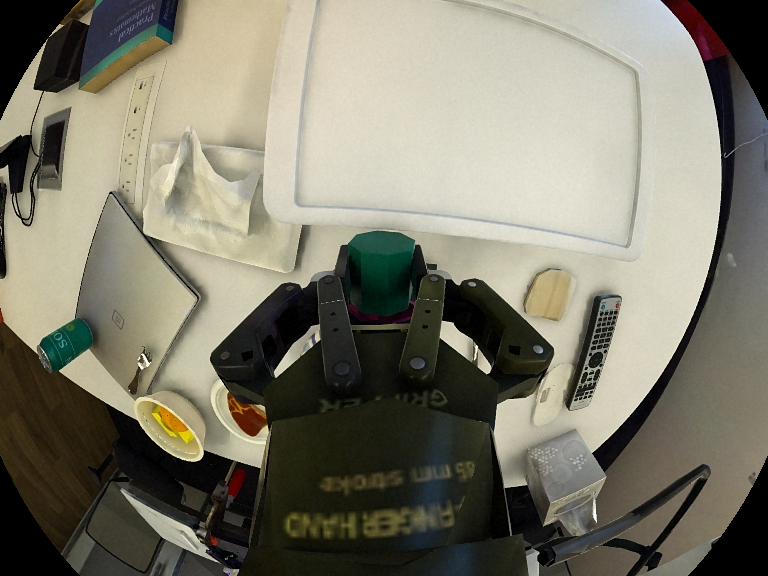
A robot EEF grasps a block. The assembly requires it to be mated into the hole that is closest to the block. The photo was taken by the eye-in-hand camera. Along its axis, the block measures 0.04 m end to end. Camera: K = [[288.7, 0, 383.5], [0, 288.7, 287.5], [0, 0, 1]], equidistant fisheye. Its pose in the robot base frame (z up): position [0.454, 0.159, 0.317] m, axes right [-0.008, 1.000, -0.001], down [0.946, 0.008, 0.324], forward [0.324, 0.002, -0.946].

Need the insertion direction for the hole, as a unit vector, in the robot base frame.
[1.00, -0.01, 0.00]
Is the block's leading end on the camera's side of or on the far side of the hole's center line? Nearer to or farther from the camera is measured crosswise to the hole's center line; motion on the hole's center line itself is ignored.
Camera's side
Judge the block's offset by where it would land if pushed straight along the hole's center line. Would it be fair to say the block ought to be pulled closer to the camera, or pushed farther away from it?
pushed
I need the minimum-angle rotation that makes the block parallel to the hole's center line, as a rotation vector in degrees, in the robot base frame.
[0, -12, 0]
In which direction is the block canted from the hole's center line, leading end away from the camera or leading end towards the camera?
Away
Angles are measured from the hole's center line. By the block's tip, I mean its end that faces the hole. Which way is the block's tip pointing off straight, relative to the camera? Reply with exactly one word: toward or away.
away
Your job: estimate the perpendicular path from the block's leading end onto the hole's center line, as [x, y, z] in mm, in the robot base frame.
[0.0, 2.1, -3.9]
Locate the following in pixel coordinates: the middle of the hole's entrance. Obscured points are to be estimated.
(384, 307)
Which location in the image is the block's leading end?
(381, 298)
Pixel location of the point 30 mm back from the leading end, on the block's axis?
(382, 256)
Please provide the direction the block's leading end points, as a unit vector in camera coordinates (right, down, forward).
[-0.02, 0.86, 0.51]
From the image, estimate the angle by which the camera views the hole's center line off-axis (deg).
67°
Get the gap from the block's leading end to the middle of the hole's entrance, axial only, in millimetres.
8 mm
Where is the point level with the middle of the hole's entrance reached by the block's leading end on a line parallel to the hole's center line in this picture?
(381, 309)
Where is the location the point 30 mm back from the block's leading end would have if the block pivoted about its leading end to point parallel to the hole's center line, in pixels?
(382, 253)
